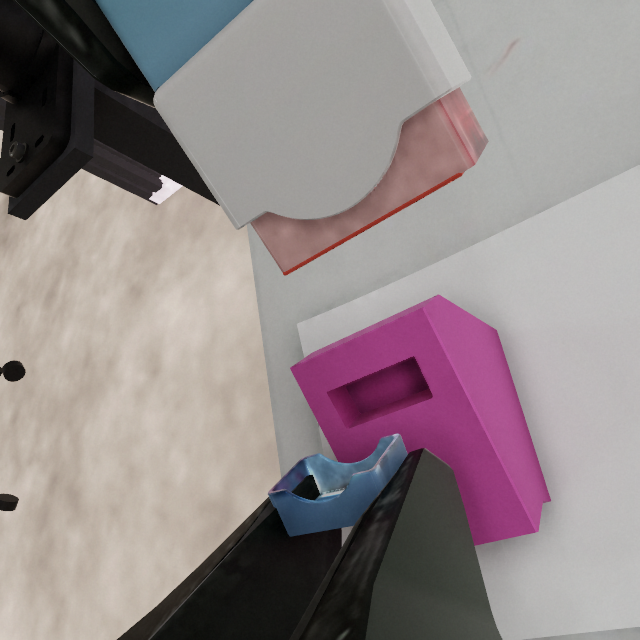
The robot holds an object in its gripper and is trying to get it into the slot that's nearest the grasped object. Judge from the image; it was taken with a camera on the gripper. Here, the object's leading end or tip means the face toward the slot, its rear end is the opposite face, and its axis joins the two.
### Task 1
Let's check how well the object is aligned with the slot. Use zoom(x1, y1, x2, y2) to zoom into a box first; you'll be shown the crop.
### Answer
zoom(250, 270, 540, 560)
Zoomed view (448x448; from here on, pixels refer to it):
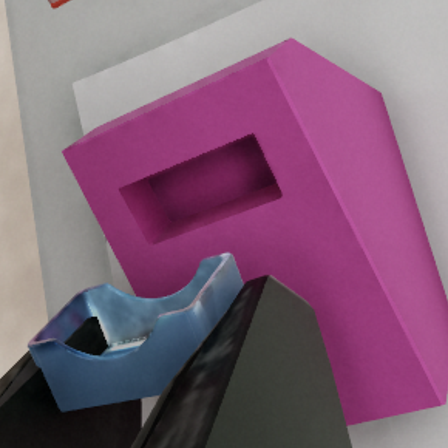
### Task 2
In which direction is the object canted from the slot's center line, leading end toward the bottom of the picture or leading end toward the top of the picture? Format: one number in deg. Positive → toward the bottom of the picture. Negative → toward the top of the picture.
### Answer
0
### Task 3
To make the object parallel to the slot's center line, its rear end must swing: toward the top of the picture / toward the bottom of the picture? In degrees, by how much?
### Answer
0°
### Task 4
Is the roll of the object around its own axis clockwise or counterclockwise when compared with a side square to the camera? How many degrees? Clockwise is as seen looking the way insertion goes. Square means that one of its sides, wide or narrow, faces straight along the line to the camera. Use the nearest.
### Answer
clockwise, 33°
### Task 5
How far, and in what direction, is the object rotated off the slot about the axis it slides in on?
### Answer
4 degrees clockwise
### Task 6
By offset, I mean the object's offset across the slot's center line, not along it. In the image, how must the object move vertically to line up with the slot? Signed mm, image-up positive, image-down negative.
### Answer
+7 mm
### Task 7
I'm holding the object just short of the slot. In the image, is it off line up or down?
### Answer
down
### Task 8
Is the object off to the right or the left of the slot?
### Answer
It's off to the right.
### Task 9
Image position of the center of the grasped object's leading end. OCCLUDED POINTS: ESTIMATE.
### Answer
(167, 302)
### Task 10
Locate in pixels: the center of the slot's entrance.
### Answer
(198, 192)
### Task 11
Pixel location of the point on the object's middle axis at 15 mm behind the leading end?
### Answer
(120, 363)
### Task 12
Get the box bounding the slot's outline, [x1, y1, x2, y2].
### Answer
[118, 132, 285, 246]
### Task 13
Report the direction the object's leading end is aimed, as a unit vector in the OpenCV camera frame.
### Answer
[0.42, -0.24, 0.88]
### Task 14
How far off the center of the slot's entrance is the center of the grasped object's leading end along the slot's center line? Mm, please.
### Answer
21 mm
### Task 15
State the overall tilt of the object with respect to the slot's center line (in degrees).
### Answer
0°
